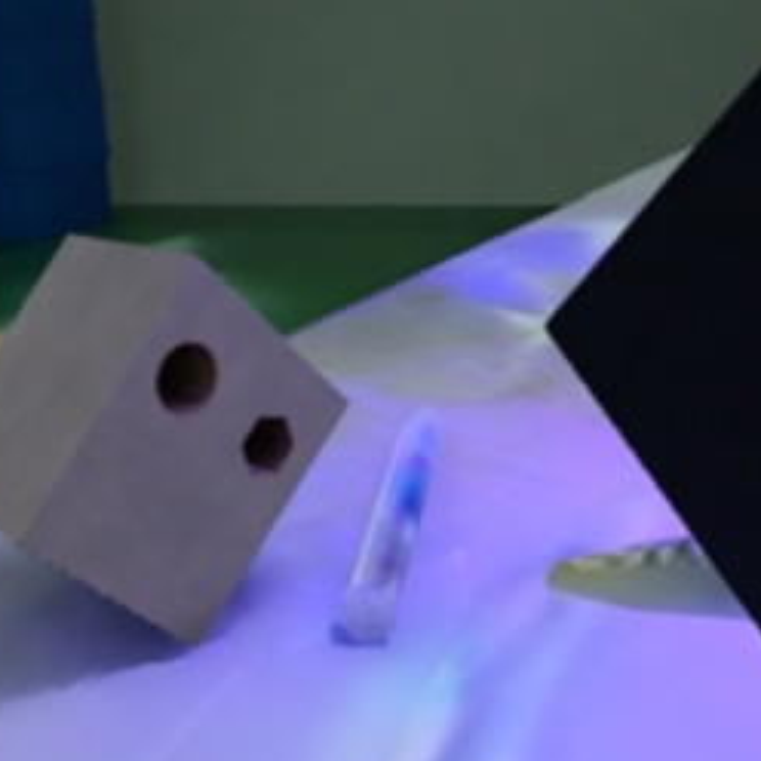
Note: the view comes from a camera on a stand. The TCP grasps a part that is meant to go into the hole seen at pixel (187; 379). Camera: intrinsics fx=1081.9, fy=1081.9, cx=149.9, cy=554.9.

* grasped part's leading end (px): (555, 579)
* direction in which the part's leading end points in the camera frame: [-0.44, 0.04, 0.90]
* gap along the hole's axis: 64.5 mm
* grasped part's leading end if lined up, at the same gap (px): (597, 513)
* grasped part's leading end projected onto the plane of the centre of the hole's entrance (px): (158, 422)
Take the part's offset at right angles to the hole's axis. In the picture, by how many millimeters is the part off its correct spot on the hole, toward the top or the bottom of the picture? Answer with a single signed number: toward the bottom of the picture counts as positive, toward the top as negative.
+6.7 mm
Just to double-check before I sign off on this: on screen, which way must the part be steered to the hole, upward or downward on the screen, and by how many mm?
Upward, 6.7 mm
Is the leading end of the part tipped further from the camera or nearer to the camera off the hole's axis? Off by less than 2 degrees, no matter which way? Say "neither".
further
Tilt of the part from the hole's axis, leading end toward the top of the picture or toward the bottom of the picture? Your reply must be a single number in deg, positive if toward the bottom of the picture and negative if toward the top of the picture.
18
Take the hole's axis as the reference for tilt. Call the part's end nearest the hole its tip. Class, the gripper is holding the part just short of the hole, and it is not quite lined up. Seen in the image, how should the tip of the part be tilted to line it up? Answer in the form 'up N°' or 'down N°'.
up 18°
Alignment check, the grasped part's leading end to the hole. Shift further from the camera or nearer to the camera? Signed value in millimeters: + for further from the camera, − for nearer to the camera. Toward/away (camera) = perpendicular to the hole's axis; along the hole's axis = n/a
2.0
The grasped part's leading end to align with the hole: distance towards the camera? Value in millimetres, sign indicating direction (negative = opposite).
-2.0
